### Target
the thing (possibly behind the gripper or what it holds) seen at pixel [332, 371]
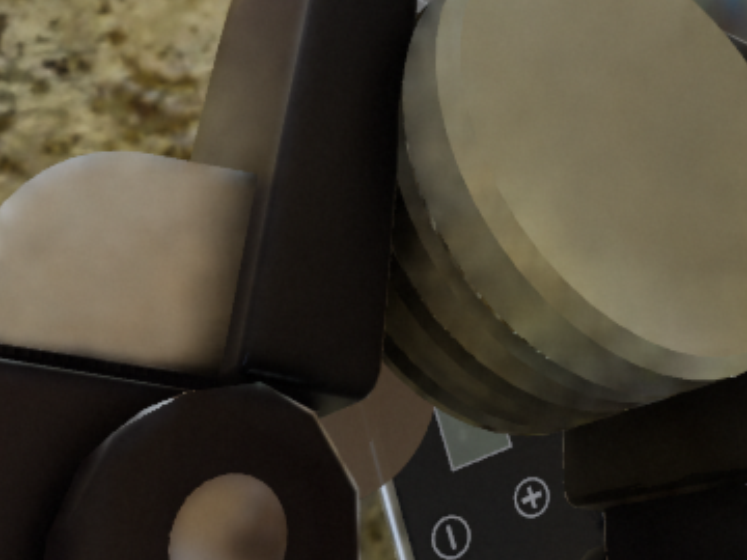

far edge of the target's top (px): [434, 336]
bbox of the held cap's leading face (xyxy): [313, 45, 650, 435]
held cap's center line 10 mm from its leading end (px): [582, 167]
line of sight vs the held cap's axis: 42 deg
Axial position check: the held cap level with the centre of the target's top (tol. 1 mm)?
no
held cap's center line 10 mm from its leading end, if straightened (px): [577, 187]
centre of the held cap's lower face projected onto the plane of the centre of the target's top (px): [332, 289]
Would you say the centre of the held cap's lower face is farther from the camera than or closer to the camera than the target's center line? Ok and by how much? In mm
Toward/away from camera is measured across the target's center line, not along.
2.2 mm farther
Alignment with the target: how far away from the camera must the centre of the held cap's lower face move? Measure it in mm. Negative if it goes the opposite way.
-2.2
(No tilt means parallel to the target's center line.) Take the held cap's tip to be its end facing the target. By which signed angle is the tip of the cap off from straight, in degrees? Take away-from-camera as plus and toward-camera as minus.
-7°
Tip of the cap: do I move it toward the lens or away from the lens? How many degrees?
Away from the lens, 7°
